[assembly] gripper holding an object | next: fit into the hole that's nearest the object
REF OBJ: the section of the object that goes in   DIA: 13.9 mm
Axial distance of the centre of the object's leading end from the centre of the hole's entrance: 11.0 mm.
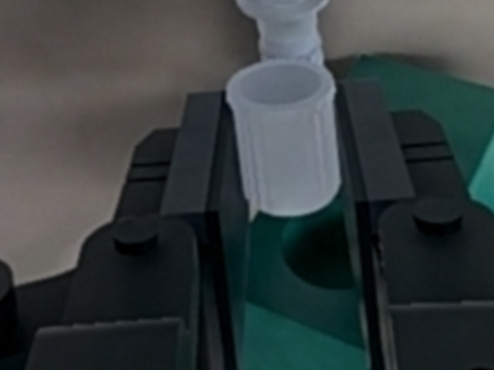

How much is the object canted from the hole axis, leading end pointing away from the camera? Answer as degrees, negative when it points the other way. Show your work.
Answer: Leading end at (292, 191)
10 mm back along its center line: (284, 129)
If it were straight, that would be at (285, 139)
The difference has a component of 11.7 px away from the camera
At about 5.14 px/mm, that's 11.7 / 5.14 = 2.3 mm
Its tail end leans asin(2.3 / 10) = 13° that way, so its leading end points toward the camera
Answer: -13
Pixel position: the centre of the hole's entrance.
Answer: (336, 242)
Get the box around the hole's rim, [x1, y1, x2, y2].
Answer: [280, 199, 393, 289]
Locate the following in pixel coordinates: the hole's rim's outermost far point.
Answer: (330, 199)
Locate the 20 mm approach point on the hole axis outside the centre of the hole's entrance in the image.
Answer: (325, 141)
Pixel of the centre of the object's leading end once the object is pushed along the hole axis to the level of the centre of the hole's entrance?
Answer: (299, 246)
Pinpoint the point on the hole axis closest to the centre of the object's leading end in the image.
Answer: (330, 188)
